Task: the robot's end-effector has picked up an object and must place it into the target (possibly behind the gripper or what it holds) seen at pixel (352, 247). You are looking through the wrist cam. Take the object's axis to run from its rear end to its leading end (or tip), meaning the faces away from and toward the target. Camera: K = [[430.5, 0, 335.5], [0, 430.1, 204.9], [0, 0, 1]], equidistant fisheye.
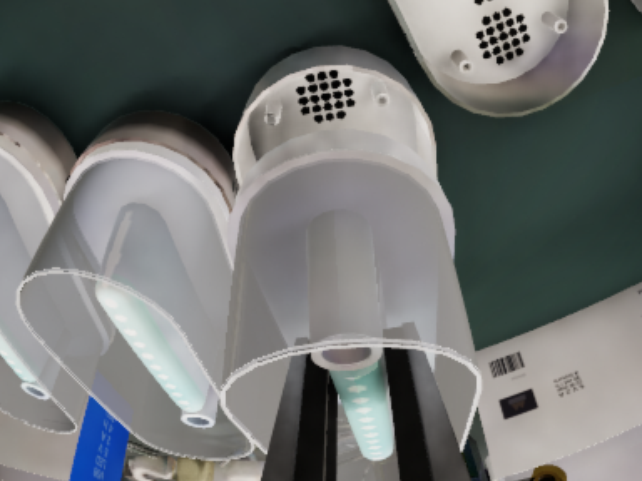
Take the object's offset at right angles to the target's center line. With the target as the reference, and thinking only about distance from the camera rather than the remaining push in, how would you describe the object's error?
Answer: Further from the camera than the target
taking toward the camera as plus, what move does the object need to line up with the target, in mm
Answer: +9.2 mm
